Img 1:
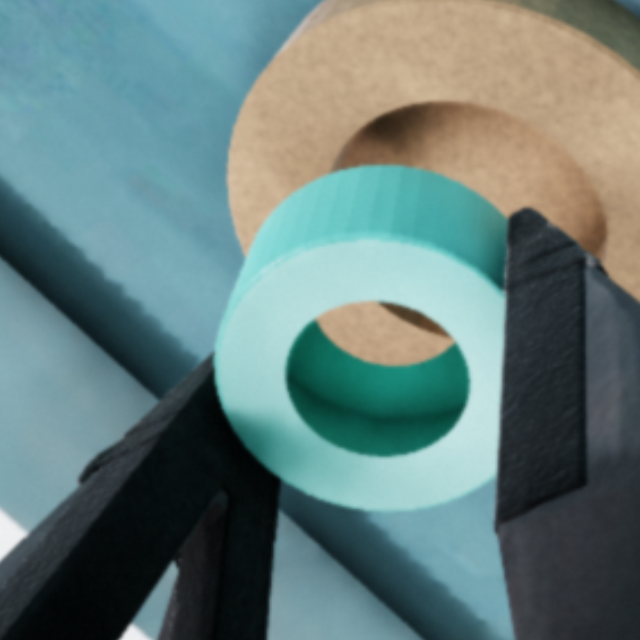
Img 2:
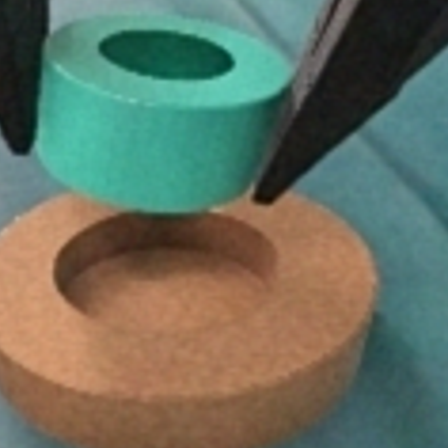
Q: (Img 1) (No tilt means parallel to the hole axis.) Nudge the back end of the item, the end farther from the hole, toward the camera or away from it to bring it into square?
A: Away from it
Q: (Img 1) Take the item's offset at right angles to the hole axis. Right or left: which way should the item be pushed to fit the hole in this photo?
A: It should be pushed to the right.
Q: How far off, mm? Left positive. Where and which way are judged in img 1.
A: 6 mm
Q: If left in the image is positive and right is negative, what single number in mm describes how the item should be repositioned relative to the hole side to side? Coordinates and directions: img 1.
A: -6 mm
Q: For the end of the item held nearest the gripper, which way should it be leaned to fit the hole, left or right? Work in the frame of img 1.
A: left
